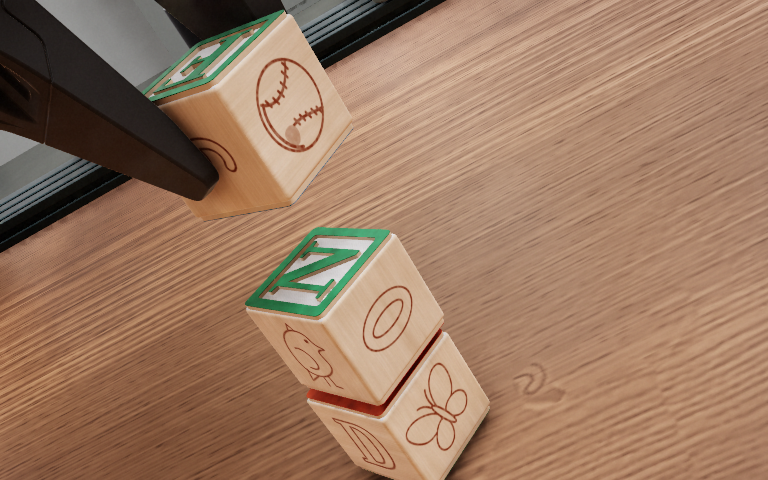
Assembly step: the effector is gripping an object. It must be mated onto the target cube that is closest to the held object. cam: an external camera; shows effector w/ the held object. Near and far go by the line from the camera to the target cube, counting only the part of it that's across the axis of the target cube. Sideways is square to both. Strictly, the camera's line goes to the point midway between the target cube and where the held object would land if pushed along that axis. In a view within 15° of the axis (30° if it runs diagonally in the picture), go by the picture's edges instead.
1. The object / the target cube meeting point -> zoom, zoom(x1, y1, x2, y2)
zoom(140, 0, 500, 360)
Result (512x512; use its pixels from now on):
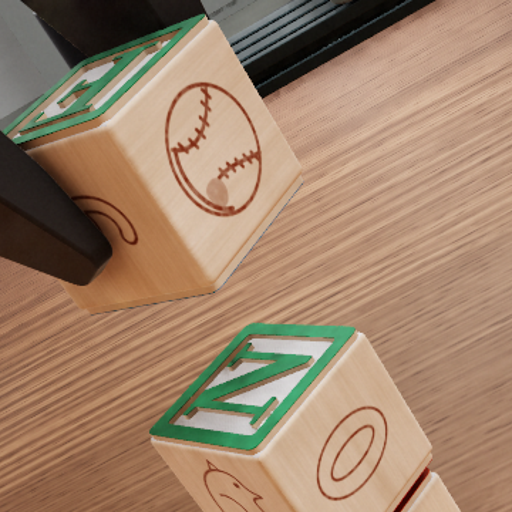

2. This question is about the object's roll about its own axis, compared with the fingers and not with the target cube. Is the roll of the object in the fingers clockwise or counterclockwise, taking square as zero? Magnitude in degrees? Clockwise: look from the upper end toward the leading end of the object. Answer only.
12° counterclockwise

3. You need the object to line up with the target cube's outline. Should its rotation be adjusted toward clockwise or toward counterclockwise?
It should be adjusted toward clockwise.

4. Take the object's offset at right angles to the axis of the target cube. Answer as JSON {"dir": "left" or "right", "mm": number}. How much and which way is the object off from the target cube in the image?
{"dir": "right", "mm": 4.9}
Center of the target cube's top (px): (250, 380)
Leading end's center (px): (196, 247)
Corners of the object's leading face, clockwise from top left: (179, 209), (308, 177), (217, 293), (85, 317)
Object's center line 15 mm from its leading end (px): (144, 168)
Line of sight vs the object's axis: 70°
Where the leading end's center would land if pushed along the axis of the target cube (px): (275, 364)
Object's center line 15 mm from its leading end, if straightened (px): (144, 168)
